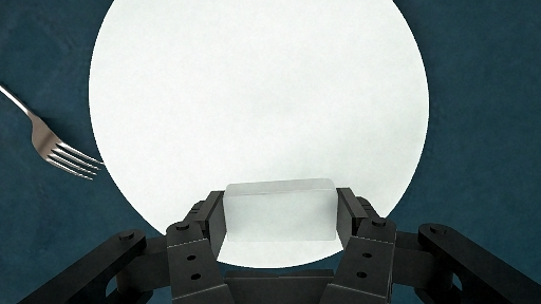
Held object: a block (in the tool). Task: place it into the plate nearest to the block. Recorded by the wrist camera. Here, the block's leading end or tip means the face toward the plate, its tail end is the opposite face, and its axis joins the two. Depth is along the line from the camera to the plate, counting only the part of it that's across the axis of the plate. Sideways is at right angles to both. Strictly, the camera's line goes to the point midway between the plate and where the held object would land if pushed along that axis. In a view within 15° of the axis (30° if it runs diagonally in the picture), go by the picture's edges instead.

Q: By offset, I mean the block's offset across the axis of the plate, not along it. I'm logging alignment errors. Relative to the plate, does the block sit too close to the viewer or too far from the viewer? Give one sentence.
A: It sits too far from the viewer.

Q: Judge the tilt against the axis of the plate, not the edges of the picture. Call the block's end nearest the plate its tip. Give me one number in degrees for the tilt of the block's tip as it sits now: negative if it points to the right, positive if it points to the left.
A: +8°

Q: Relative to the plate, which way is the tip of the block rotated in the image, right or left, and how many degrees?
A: Left, 8 degrees

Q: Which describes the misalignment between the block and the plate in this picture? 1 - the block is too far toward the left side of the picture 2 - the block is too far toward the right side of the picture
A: 2
